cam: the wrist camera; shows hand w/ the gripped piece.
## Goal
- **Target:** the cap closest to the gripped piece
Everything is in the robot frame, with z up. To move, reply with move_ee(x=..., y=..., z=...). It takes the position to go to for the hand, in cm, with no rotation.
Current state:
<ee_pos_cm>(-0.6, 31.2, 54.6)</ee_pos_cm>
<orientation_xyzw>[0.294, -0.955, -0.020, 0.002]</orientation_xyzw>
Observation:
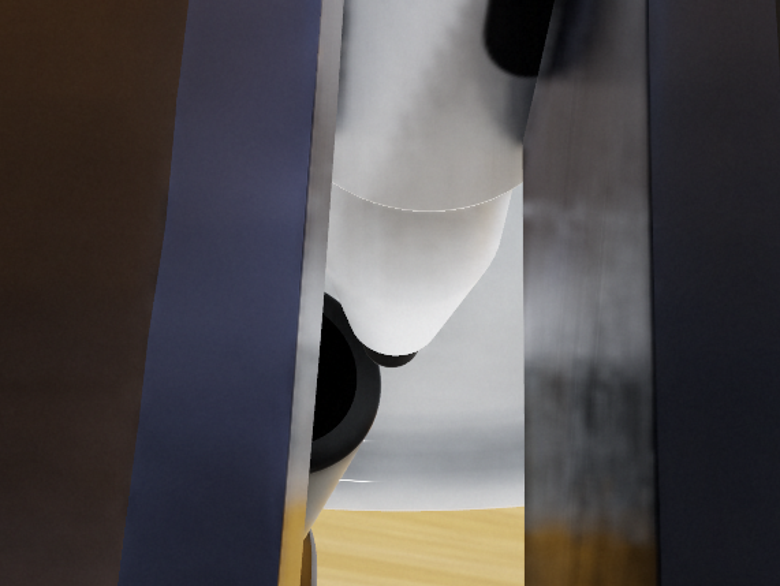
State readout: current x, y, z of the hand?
(-0.6, 31.2, 54.6)
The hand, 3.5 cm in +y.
move_ee(x=-0.6, y=34.7, z=54.6)
